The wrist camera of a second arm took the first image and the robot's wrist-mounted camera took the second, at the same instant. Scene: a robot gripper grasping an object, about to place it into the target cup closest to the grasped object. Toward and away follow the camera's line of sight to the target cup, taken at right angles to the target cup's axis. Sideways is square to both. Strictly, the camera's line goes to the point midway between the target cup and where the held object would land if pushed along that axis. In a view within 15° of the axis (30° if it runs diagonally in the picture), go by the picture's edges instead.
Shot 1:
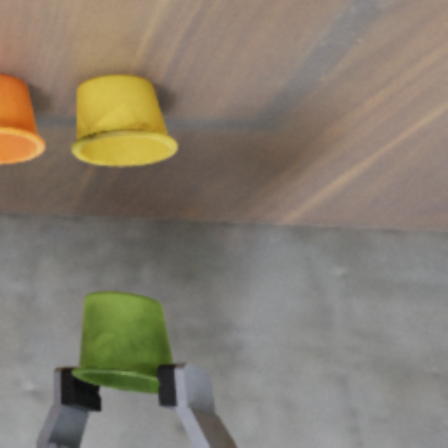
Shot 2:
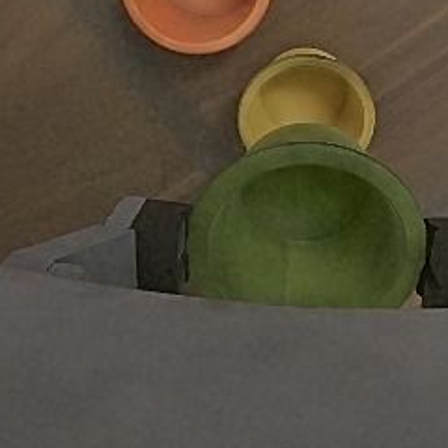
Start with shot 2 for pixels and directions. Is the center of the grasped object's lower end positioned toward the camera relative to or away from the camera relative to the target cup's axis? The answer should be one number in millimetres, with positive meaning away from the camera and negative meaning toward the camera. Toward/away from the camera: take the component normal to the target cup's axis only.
-14.8

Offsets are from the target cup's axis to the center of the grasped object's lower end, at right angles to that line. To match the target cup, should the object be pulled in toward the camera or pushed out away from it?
Pushed out

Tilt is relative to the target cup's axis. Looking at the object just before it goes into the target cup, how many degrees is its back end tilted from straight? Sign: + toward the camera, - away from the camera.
+5.5°

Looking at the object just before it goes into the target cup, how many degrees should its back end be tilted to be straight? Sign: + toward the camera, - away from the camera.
-5.5°

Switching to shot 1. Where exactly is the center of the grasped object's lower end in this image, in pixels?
(122, 300)

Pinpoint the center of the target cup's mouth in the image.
(123, 151)

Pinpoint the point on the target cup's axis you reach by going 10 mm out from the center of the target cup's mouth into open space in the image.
(126, 168)

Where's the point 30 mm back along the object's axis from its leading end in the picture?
(126, 365)

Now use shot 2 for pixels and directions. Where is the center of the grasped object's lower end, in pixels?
(306, 186)

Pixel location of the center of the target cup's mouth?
(306, 122)

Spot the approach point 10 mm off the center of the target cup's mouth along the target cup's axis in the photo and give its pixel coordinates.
(306, 131)

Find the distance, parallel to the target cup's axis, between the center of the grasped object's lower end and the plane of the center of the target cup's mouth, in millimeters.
80.5 mm

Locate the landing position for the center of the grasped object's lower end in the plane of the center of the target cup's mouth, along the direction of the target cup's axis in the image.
(303, 87)

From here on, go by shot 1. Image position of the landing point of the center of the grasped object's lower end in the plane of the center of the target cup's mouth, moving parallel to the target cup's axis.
(101, 146)

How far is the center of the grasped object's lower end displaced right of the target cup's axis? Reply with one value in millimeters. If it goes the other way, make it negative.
-11.1

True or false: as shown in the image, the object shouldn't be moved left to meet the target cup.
True
